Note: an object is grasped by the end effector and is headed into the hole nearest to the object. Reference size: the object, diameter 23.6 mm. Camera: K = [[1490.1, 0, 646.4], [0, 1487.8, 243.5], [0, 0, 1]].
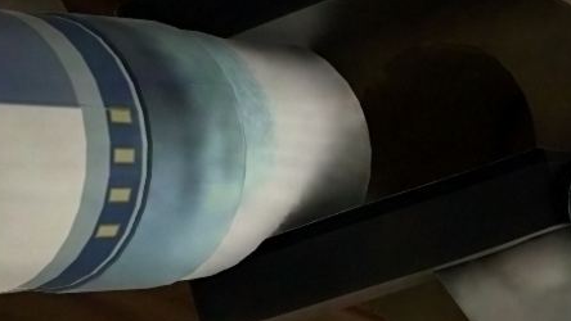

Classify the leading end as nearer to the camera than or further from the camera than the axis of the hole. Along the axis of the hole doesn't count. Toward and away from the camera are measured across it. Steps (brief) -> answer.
Leading end at (285, 157), hole at (440, 150)
Gap along the axis ≈ 25.2 mm
Pushed straight in, it lands at (427, 161)
Its miss has a component of 12.1 px further from the camera
Scale that way ≈ 7.23 px/mm
Offset = 12.1 / 7.23 = 1.7 mm
=> further

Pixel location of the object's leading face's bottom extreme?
(282, 269)

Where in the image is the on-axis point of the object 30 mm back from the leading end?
(50, 153)

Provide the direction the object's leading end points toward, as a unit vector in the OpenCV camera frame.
[0.43, -0.04, 0.90]

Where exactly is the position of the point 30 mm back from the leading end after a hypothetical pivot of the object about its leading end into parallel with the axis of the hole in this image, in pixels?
(46, 150)

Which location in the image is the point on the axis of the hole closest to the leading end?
(298, 144)
